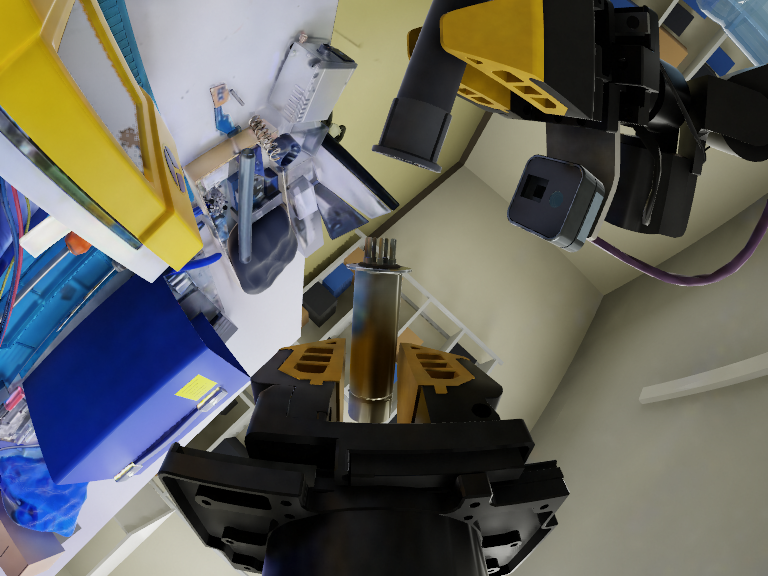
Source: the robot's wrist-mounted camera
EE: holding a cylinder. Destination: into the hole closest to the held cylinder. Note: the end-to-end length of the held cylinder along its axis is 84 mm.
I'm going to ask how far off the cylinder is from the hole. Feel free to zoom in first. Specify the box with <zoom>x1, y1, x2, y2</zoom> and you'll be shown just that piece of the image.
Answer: <zoom>270, 100, 560, 390</zoom>
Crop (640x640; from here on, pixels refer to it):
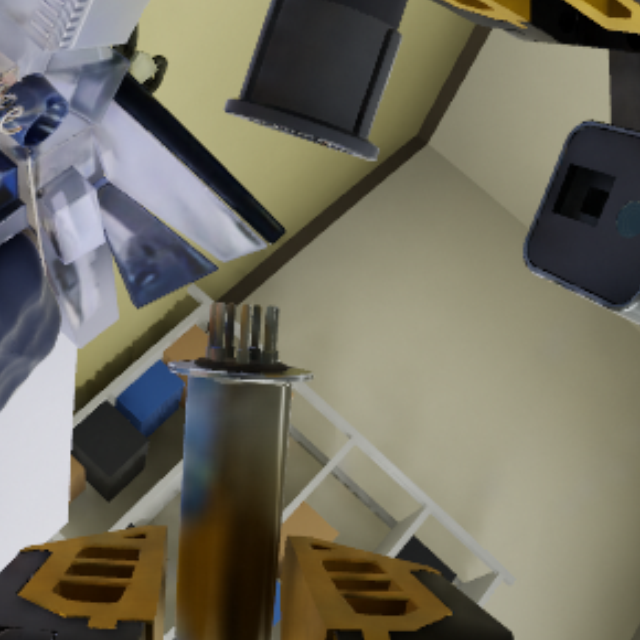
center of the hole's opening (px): [299, 135]
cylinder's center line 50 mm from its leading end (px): [228, 548]
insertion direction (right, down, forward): [0.31, -0.89, -0.33]
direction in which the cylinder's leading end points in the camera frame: [0.07, -0.99, -0.14]
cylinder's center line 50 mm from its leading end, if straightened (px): [174, 518]
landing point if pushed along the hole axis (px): [302, 136]
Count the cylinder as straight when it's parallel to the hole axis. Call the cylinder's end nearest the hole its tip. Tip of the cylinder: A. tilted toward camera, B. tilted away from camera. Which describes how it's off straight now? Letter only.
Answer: B
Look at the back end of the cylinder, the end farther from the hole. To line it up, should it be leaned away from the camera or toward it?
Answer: Away
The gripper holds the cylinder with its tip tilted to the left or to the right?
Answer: The tip is tilted to the left.
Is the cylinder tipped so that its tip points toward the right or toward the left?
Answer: Its tip points toward the left.
